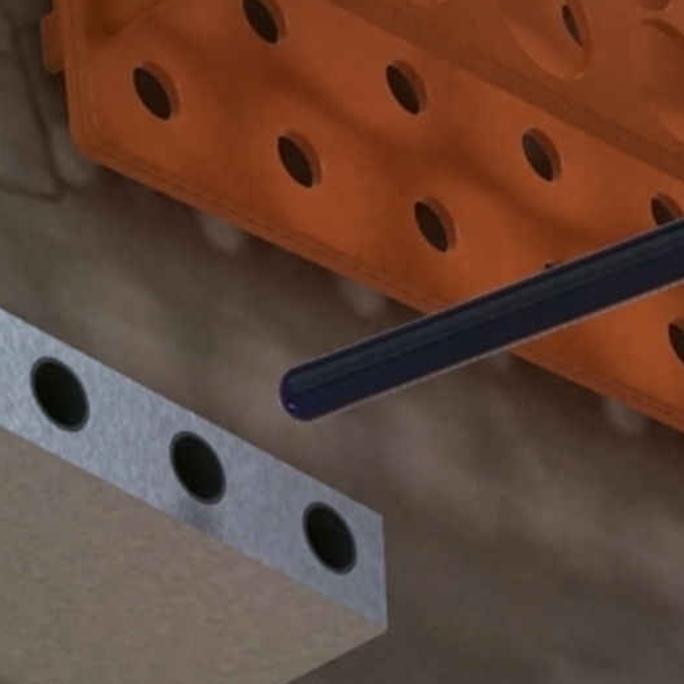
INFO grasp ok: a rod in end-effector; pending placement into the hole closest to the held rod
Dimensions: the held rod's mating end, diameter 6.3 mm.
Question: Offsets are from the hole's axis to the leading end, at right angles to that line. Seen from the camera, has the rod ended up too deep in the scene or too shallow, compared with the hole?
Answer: Too deep

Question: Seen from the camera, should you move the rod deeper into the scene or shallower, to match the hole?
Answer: Shallower

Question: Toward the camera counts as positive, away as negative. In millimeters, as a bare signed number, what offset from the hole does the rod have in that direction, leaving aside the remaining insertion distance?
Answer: -1.5

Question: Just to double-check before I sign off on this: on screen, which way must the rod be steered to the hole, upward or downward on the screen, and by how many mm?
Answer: Downward, 1.7 mm

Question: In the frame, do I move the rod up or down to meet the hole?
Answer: down

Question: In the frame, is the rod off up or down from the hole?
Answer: up

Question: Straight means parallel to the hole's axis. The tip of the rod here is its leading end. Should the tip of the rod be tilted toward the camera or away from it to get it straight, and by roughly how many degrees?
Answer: Away from the camera, 7°

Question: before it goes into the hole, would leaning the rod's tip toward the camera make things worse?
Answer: yes

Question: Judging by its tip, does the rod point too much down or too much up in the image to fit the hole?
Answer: up

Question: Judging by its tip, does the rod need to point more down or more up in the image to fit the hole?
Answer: down
